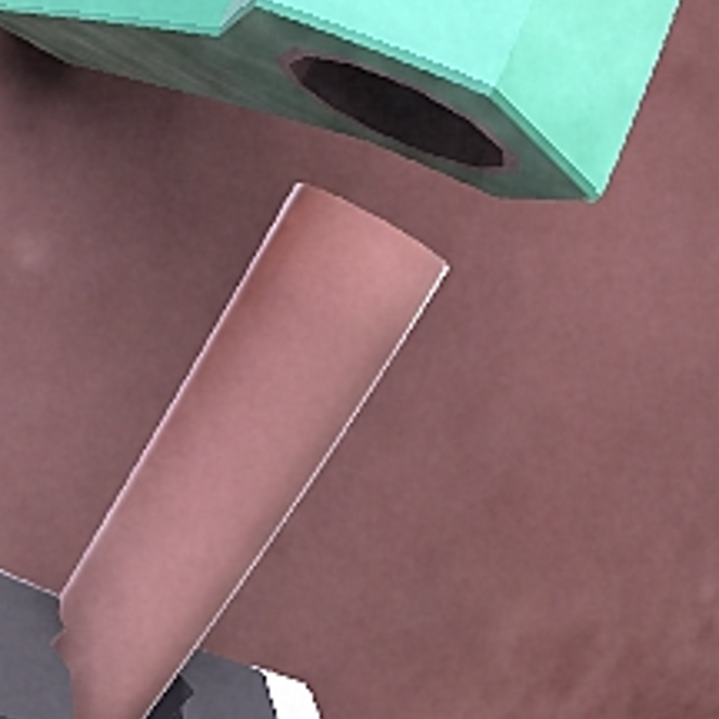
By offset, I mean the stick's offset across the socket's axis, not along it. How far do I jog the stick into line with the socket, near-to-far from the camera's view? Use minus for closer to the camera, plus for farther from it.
+3 mm

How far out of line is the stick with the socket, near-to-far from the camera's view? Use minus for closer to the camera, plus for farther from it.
-3 mm

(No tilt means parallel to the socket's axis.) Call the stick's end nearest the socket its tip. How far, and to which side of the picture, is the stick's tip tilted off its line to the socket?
3° to the right

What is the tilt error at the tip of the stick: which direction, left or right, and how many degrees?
Right, 3°

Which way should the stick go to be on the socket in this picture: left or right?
left
